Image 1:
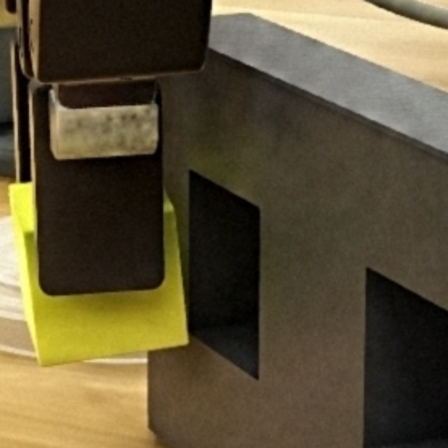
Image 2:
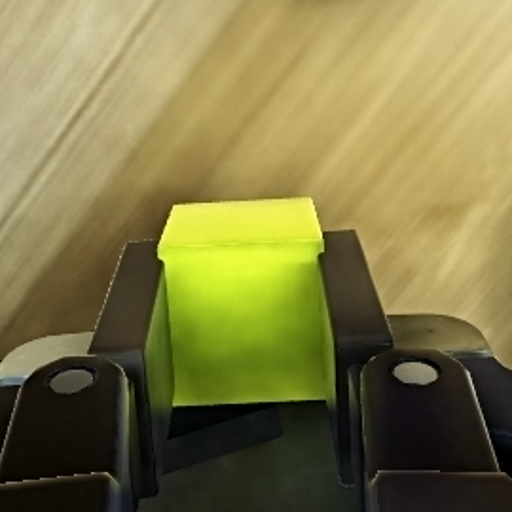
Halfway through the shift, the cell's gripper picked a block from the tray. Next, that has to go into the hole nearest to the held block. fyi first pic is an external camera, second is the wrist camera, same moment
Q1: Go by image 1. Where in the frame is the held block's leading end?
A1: (170, 252)

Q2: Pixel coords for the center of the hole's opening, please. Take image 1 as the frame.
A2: (223, 272)

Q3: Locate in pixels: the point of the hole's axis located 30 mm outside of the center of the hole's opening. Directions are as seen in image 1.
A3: (62, 291)

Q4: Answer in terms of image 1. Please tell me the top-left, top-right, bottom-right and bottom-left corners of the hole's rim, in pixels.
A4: (188, 168), (260, 207), (258, 381), (188, 333)

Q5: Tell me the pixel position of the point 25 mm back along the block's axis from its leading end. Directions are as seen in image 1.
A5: (31, 273)

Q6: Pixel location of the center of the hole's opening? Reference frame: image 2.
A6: (189, 407)

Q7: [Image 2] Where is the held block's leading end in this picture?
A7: (250, 367)

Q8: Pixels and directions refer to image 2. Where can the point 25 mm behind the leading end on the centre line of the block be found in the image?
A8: (241, 228)

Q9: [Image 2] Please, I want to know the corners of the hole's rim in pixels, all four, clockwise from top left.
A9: (113, 384), (261, 336), (283, 435), (101, 494)

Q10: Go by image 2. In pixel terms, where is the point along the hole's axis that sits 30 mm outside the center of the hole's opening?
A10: (132, 260)

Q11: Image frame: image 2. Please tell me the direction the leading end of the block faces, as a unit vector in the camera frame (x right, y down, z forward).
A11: [0.06, 0.98, 0.19]

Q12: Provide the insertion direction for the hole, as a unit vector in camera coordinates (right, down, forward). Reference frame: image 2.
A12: [0.30, 0.90, 0.31]

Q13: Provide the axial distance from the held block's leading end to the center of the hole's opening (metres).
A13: 0.0046 m

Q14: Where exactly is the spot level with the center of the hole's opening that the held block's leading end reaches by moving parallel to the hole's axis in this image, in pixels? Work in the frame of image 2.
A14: (257, 389)

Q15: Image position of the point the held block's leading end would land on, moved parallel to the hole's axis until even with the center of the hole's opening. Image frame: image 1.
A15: (194, 249)

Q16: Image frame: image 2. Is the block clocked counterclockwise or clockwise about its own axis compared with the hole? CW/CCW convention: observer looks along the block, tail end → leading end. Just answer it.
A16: Clockwise

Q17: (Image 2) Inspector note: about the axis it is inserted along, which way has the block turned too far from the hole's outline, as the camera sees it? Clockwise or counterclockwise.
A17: clockwise

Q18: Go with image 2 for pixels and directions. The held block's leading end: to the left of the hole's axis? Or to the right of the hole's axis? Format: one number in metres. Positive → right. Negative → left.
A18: 0.0122

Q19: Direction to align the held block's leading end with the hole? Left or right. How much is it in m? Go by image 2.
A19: Left, 0.0122 m

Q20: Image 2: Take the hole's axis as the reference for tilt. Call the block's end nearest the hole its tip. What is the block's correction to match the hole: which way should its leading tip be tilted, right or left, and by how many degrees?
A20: Right, 15 degrees

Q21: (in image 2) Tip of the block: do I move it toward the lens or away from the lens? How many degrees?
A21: Away from the lens, 5°

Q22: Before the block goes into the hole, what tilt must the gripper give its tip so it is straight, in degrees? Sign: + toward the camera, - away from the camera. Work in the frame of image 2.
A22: -5°

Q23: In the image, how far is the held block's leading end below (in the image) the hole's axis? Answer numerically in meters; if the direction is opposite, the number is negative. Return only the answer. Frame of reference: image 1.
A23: -0.0046

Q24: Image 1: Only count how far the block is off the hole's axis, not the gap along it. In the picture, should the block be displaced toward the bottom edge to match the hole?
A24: Yes
